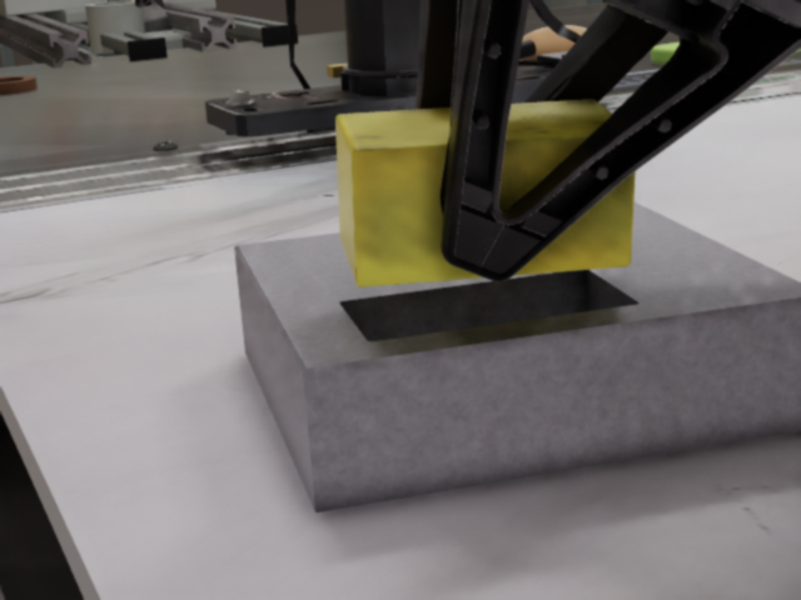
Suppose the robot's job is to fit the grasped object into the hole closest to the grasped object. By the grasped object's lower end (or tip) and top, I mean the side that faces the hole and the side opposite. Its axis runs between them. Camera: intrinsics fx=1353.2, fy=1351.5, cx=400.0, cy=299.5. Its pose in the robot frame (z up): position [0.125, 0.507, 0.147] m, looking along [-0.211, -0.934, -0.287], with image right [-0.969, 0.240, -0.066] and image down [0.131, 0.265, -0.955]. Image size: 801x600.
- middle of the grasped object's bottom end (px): (481, 253)
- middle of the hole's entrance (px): (485, 302)
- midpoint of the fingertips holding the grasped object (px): (457, 234)
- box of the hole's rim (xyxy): [338, 268, 640, 342]
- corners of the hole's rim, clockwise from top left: (338, 301), (587, 268), (640, 303), (368, 342)
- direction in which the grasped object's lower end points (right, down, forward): [0.02, 0.92, 0.38]
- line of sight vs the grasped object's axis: 70 degrees
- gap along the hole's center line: 10.3 mm
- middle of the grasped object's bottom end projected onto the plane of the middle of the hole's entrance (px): (483, 299)
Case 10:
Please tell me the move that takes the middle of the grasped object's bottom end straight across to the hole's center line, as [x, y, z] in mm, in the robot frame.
[0.3, 2.4, 0.0]
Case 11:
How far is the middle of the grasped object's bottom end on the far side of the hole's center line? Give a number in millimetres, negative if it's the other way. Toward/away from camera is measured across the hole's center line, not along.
+2.4
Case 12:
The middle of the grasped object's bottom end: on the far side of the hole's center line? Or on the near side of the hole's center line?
far side
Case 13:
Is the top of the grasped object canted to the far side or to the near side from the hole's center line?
near side
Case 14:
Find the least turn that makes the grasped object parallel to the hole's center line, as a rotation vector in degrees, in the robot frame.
[6, 1, 0]
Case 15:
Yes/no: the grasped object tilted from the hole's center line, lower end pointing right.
no
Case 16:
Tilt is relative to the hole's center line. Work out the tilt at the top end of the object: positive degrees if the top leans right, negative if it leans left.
+3°
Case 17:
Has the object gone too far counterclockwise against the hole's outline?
No
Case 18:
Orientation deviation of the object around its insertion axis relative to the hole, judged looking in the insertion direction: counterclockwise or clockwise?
clockwise
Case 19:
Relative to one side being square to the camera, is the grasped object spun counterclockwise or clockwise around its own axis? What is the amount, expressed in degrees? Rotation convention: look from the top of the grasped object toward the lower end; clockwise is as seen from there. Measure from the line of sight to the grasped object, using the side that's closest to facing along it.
counterclockwise, 12 degrees
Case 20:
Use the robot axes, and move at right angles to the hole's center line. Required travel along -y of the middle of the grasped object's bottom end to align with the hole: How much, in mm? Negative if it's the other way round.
-2.4
